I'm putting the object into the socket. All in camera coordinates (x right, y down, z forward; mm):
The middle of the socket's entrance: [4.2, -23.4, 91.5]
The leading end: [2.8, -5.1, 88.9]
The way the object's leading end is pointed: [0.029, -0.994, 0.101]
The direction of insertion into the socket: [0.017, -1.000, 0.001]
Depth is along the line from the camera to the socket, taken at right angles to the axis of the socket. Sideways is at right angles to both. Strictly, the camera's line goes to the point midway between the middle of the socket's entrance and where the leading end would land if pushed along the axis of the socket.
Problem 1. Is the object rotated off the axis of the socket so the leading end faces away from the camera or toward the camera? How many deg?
away, 6 deg
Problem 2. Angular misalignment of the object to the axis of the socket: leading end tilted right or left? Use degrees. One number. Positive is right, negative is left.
1
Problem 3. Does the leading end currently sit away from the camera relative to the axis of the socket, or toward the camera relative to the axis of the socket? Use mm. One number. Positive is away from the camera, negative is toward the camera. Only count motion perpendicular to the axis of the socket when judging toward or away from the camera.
-3
